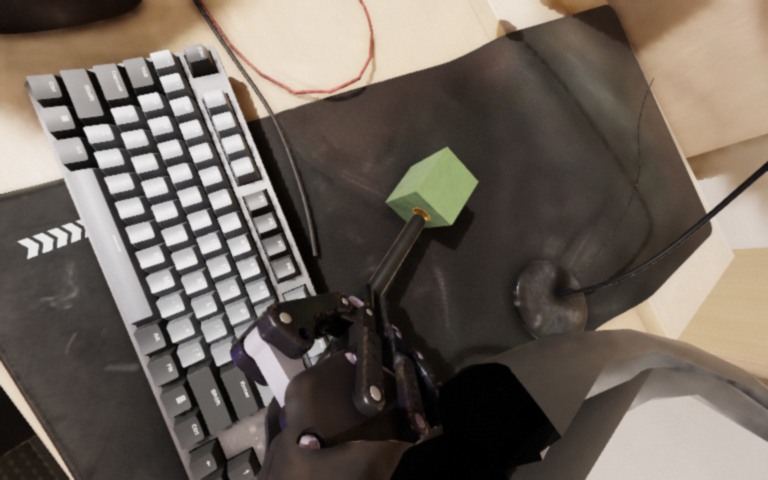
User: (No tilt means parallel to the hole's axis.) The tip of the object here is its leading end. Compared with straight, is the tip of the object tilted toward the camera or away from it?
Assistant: The tip is tilted 9° away from the camera.
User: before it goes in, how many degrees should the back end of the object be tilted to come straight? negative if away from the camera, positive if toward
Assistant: -9°
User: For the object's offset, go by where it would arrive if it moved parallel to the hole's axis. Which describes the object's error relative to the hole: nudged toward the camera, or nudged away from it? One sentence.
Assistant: It's nudged away from the camera.
